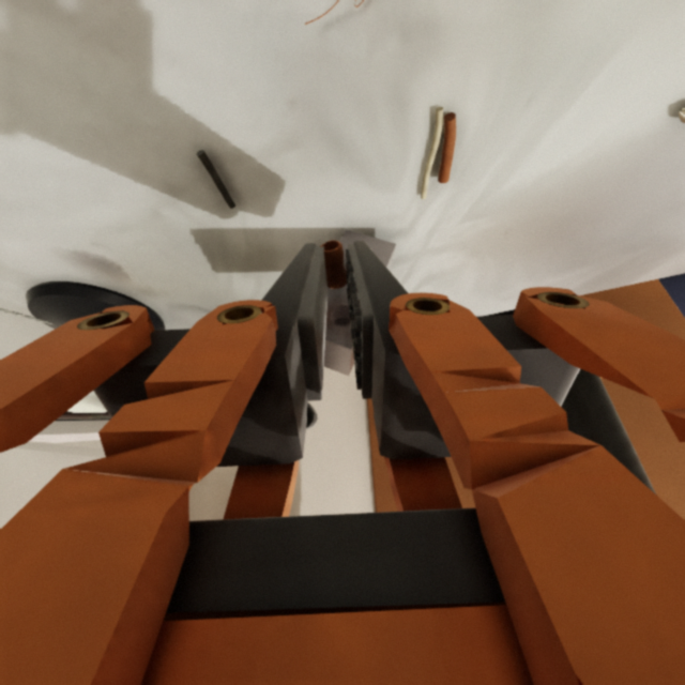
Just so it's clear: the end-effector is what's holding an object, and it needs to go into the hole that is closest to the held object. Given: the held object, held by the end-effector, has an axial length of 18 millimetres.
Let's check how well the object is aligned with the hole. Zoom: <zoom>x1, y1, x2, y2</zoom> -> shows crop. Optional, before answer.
<zoom>270, 240, 380, 350</zoom>
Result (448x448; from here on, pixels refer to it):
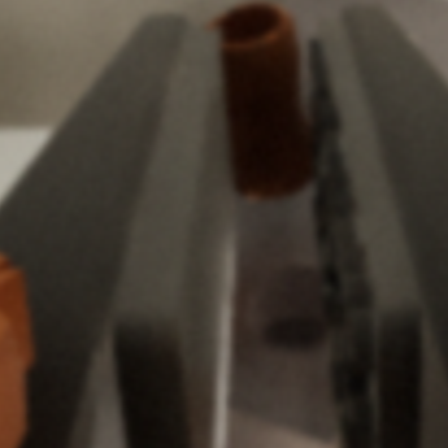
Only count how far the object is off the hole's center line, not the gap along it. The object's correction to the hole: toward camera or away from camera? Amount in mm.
Toward camera, 9 mm.
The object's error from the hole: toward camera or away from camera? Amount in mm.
Away from camera, 9 mm.
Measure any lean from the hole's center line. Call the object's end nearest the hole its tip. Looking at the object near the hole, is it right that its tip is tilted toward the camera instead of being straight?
Yes
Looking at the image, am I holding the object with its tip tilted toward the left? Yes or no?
No
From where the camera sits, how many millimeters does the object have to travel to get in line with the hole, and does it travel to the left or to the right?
2 mm, to the right
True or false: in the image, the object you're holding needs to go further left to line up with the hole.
False
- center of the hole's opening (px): (297, 306)
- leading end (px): (277, 179)
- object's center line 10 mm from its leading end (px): (261, 95)
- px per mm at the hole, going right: 9.5
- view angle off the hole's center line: 32°
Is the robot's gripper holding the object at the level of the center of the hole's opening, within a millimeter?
no
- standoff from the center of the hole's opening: 10 mm
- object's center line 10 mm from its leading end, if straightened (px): (277, 111)
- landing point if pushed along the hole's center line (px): (278, 235)
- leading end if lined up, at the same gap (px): (299, 254)
